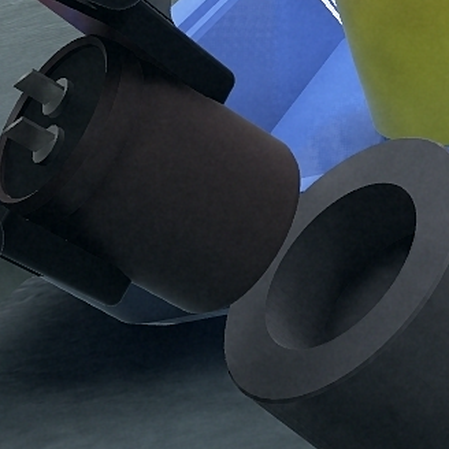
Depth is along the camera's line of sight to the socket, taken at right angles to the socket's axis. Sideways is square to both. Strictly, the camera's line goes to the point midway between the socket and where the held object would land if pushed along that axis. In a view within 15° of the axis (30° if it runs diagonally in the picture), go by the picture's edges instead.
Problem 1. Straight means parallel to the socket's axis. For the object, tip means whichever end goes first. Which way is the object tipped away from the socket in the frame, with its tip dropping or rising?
rising

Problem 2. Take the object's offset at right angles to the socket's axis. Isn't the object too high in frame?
No

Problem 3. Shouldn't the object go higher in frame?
Yes

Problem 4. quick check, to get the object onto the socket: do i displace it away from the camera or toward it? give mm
toward the camera, 4 mm

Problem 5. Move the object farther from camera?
No
